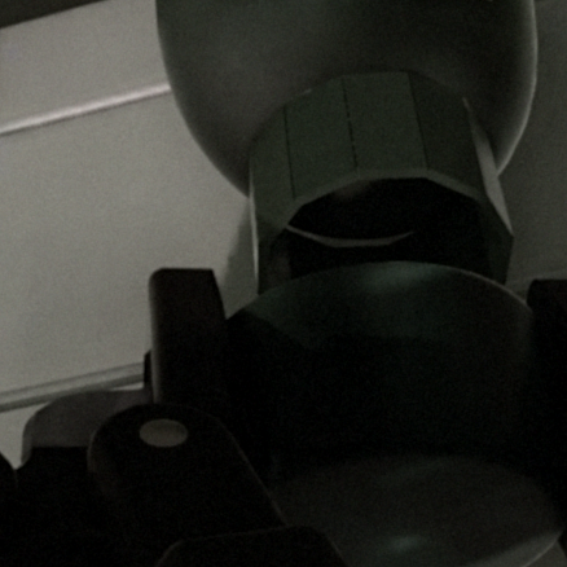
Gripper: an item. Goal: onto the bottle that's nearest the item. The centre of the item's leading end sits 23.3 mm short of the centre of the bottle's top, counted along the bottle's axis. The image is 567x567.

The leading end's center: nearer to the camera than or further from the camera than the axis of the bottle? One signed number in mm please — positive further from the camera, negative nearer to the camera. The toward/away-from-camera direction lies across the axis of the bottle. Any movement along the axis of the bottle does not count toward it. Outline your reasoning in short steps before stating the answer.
Leading end at [371, 352], bottle at [383, 266]
Gap along the axis ≈ 23.3 mm
Pushed straight on, it lands at [349, 215]
Its miss has a component of 56.0 px nearer to the camera
Scale that way ≈ 5.78 px/mm
Offset = 56.0 / 5.78 = 9.7 mm
Answer: -9.7
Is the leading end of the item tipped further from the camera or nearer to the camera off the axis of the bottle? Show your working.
If it were straight, the item would be seen about 48° from end-on
It's seen about 54° from end-on
Its tail end leans 54 - 48 = 6° further from the camera, so its leading end points nearer to the camera
Answer: Nearer
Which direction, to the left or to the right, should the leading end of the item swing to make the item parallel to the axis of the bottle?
Left
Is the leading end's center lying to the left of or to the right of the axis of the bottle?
Left
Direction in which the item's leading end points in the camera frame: [-0.02, -0.78, 0.62]
